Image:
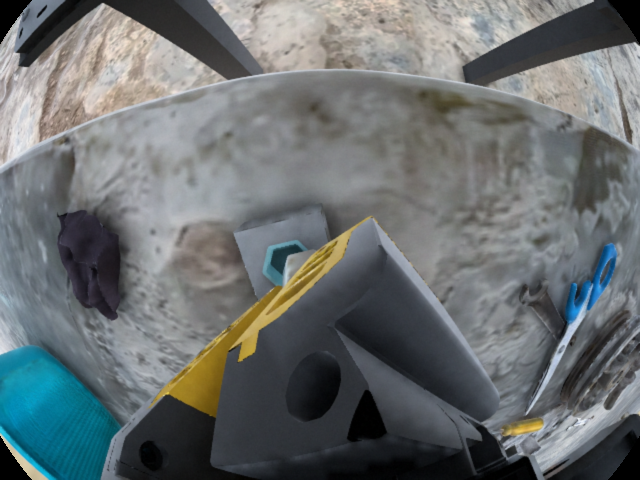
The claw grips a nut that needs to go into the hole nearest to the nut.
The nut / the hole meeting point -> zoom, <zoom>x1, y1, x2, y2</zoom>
<zoom>230, 220, 370, 360</zoom>
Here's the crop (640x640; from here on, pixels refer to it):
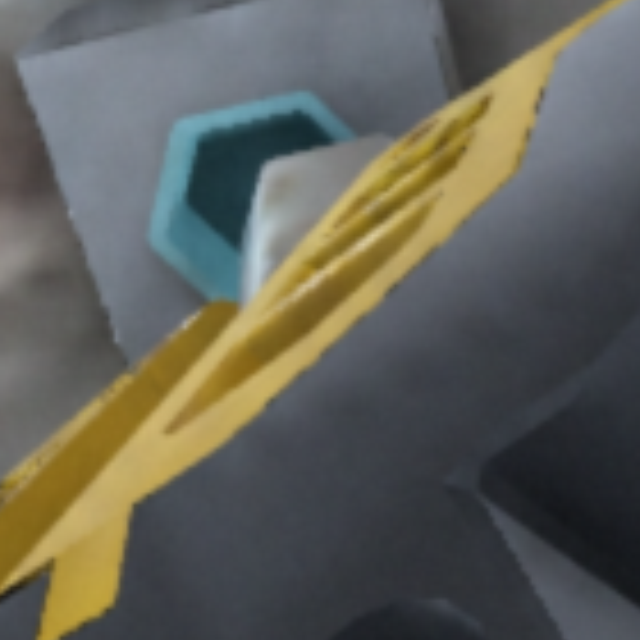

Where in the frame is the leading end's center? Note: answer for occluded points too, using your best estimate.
(351, 223)

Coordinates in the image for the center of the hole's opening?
(273, 215)

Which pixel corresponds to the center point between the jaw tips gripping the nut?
(368, 281)

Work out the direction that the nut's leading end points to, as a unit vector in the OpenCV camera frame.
[-0.10, -0.58, 0.81]

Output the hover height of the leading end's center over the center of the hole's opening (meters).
0.0052 m

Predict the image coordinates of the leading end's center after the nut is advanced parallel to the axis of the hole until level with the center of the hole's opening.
(355, 199)

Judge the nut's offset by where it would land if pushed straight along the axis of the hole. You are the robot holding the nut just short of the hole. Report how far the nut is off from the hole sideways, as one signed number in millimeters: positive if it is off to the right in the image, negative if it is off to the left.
+6.7 mm

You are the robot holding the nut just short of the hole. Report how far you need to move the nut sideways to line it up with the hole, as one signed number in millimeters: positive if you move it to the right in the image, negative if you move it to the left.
-6.7 mm

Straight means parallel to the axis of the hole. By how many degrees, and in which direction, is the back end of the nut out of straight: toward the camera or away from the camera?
14.9°, away from the camera

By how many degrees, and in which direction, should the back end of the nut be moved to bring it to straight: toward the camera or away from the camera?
14.9°, toward the camera

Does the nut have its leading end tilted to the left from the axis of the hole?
Yes

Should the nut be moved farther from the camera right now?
Yes

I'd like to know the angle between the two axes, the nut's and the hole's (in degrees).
18.3°
